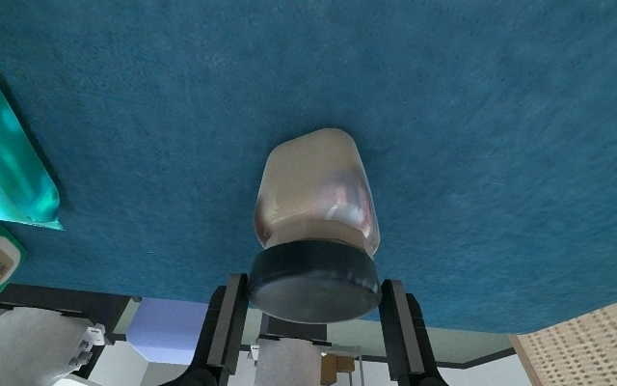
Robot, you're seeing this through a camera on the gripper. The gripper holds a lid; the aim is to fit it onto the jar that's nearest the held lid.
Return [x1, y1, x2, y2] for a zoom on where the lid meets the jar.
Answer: [170, 136, 420, 386]
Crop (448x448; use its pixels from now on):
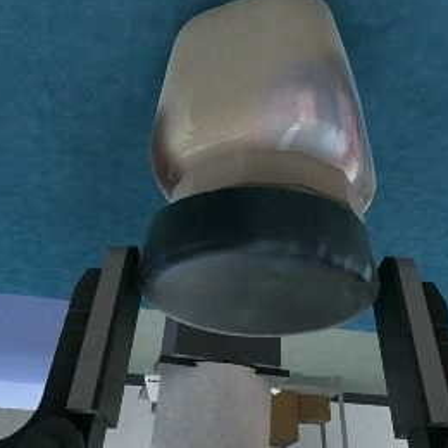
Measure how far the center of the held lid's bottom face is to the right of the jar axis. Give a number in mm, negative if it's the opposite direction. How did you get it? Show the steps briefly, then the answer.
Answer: Leading end at (257, 250), jar at (265, 237)
Gap along the axis ≈ 7.0 mm
Pushed straight on, it lands at (257, 229)
Its miss has a component of 7.9 px to the left
Scale that way ≈ 3.23 px/mm
Offset = 7.9 / 3.23 = 2.4 mm
=> -2.4
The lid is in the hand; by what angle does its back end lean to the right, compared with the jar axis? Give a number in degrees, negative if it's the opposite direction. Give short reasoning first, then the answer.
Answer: Leading end at (257, 250)
10 mm back along its center line: (256, 285)
If it were straight, that would be at (257, 285)
The difference has a component of 0.2 px to the left
At about 3.6 px/mm, that's 0.2 / 3.6 = 0.1 mm
Its back end leans asin(0.1 / 10) = 1° that way, so its leading end points to the right
=> -1
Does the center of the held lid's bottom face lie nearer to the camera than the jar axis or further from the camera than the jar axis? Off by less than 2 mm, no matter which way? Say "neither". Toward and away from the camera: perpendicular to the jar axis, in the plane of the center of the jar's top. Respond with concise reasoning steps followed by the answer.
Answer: Leading end at (257, 250), jar at (265, 237)
Gap along the axis ≈ 7.0 mm
Pushed straight on, it lands at (257, 229)
Its miss has a component of 8.6 px nearer to the camera
Scale that way ≈ 1.62 px/mm
Offset = 8.6 / 1.62 = 5.3 mm
=> Nearer
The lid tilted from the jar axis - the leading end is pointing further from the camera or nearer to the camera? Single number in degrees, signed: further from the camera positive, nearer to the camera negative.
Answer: -1
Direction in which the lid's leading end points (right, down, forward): [0.03, -0.72, 0.70]
